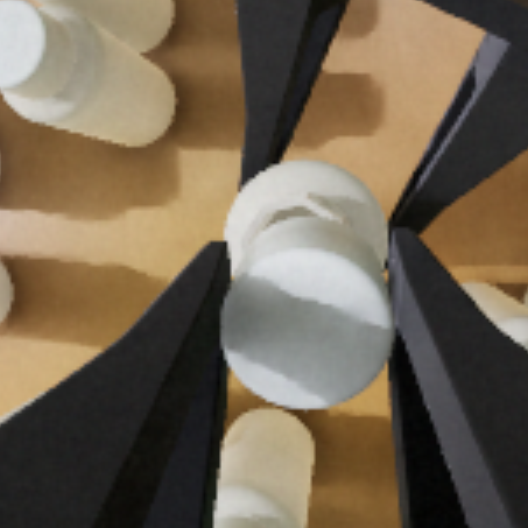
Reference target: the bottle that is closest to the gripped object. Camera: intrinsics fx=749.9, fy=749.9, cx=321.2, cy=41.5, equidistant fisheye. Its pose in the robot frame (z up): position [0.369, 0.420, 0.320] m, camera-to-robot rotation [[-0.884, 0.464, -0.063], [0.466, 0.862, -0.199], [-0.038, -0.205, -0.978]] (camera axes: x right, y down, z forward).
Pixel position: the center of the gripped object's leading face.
(309, 287)
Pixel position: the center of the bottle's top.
(294, 251)
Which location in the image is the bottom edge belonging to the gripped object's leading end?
(310, 356)
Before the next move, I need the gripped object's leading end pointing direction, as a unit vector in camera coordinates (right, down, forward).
[0.00, 0.03, 1.00]
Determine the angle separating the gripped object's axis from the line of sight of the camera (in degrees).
17
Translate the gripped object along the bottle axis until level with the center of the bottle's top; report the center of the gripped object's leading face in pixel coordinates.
(312, 281)
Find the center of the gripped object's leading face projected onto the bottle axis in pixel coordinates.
(290, 254)
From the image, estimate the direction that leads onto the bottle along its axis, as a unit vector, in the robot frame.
[0.00, 0.00, -1.00]
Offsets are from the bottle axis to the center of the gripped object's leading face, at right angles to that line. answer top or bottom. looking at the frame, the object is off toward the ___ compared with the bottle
bottom
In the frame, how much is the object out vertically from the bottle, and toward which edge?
5.6 mm, toward the bottom edge
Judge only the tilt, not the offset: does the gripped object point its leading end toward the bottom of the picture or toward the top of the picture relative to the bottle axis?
Up
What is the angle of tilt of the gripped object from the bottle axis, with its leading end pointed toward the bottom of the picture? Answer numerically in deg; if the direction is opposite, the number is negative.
-10
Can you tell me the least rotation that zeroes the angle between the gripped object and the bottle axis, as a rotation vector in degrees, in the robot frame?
[10, -3, 0]
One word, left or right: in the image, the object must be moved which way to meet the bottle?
left
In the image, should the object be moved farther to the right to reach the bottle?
No
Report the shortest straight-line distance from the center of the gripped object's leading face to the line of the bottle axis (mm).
6.5
